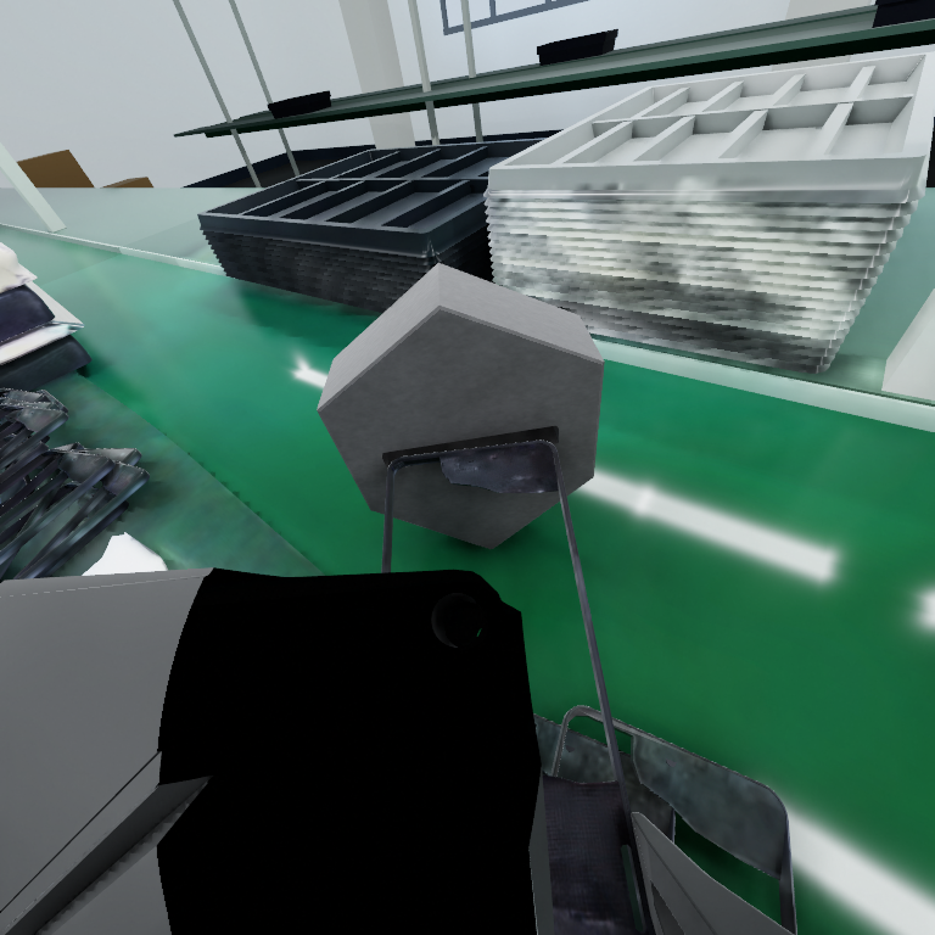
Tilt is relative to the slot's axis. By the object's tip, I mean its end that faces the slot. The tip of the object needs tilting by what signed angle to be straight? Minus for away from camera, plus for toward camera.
-13°
